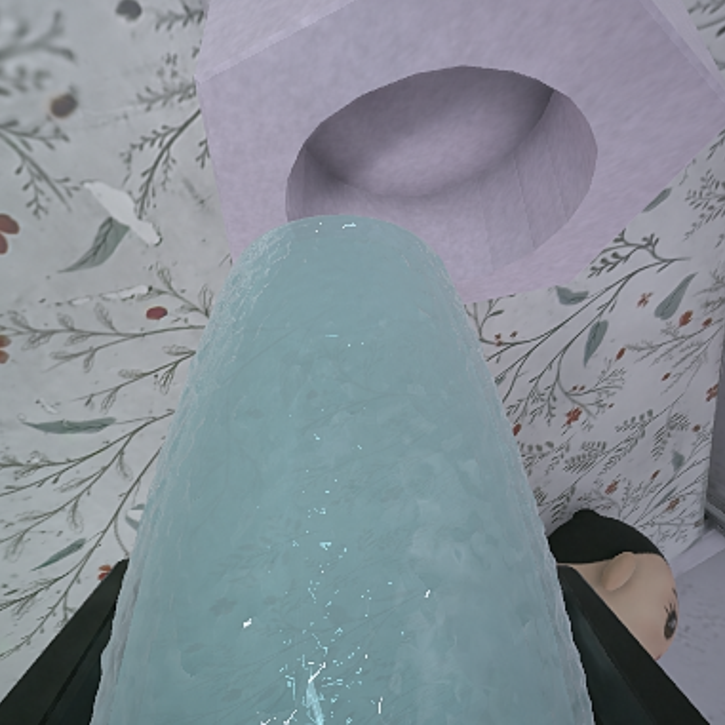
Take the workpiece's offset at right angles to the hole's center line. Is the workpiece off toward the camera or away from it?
away

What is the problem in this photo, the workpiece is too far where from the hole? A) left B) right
A

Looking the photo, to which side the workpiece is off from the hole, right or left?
Left
